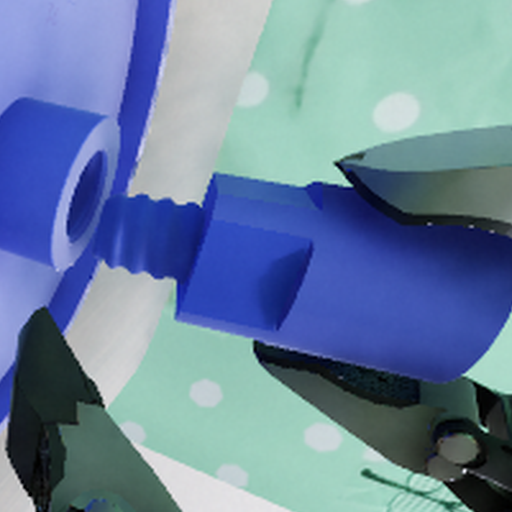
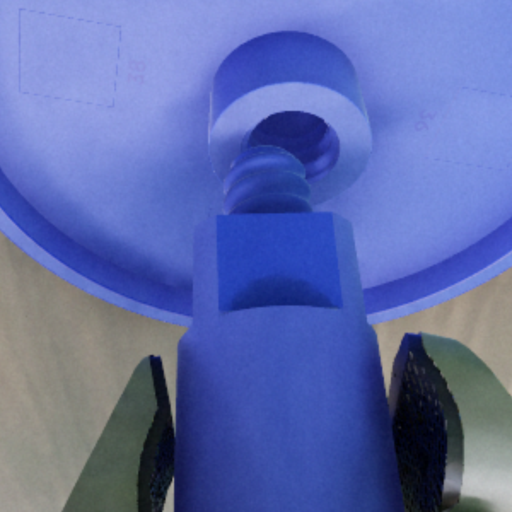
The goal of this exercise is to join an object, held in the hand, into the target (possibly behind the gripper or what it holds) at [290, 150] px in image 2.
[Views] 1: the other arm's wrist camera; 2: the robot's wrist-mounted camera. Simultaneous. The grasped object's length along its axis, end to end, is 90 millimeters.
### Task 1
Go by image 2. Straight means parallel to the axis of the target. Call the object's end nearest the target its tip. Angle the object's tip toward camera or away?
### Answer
away
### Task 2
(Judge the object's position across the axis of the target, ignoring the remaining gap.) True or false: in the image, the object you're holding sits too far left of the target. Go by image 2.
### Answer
True
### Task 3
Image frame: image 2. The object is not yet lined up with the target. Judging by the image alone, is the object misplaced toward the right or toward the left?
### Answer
Toward the left
